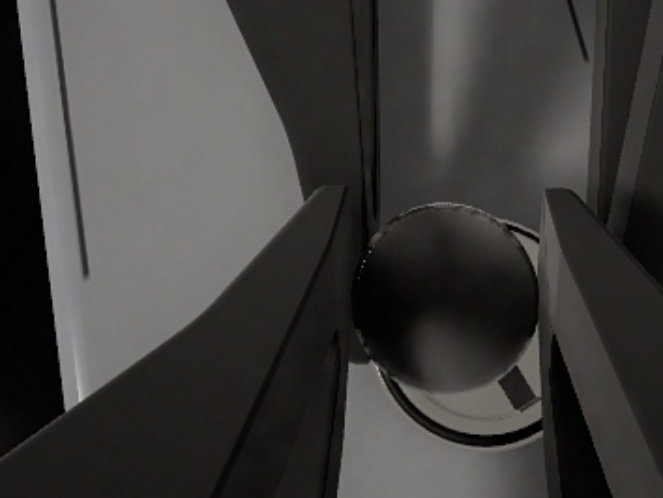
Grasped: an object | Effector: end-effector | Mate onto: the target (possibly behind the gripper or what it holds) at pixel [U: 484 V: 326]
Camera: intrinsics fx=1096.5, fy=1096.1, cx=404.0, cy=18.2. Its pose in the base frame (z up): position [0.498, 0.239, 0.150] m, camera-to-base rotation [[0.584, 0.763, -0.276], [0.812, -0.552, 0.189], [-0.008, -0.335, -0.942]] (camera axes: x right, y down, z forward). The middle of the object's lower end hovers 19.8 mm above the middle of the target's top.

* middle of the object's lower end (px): (445, 295)
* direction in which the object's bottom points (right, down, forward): [0.03, 0.07, 1.00]
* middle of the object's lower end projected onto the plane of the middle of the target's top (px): (440, 310)
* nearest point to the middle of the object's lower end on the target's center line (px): (495, 313)
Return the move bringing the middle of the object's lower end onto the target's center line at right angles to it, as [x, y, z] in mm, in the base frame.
[4.7, 3.2, 0.0]
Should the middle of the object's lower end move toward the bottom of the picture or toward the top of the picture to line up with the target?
down
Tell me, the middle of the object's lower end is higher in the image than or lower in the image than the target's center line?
higher
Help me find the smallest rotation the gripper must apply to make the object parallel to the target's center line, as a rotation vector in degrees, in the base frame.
[-10, -12, 0]
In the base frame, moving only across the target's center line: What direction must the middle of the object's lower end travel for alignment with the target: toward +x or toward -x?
+x
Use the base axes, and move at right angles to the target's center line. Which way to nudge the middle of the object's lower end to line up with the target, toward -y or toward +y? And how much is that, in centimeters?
+y, 0.3 cm
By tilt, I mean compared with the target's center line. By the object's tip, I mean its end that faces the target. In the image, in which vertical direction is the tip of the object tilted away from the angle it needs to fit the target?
Up
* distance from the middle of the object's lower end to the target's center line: 0.6 cm
